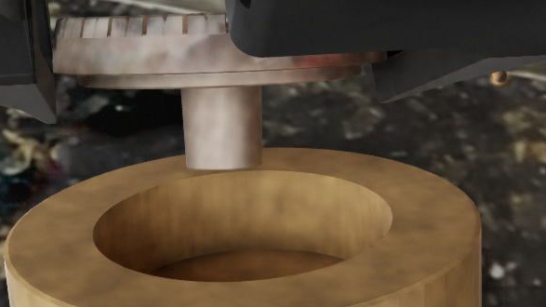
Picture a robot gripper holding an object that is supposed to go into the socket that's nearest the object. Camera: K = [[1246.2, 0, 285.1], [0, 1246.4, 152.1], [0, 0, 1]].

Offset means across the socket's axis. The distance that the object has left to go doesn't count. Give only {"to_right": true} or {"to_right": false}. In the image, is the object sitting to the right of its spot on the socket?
{"to_right": false}
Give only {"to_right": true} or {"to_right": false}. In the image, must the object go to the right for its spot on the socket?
{"to_right": true}
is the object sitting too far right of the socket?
no
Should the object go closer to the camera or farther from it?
Closer
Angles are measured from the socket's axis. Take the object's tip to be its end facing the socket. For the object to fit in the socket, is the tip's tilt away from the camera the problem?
No
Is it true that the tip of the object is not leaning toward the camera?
No
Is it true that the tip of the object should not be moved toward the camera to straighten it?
Yes
